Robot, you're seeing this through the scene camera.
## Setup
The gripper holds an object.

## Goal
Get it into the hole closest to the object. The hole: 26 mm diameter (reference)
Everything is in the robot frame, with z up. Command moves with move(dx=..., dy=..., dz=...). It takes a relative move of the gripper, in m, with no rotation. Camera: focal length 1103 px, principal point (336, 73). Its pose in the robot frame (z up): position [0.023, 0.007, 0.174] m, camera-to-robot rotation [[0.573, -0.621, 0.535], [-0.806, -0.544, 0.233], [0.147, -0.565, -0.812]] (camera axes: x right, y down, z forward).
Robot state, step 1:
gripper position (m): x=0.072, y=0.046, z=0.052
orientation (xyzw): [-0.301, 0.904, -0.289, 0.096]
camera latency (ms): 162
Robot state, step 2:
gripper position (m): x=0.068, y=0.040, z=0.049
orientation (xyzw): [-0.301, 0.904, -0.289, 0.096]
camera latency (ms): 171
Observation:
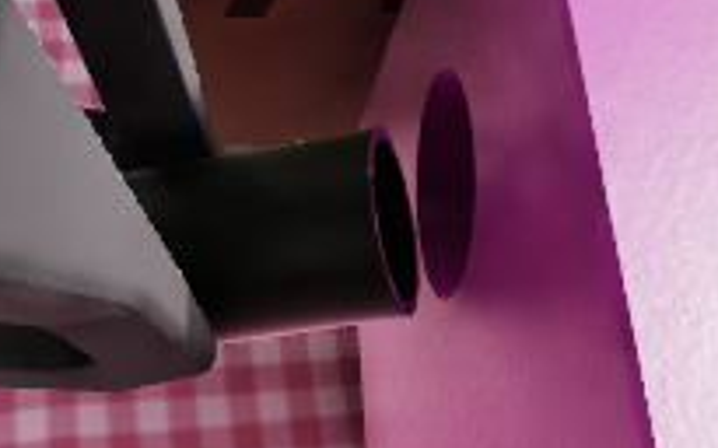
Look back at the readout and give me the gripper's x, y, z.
x=0.068, y=0.040, z=0.049

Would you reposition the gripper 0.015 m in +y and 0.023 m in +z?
move(dx=0.000, dy=0.015, dz=0.023)
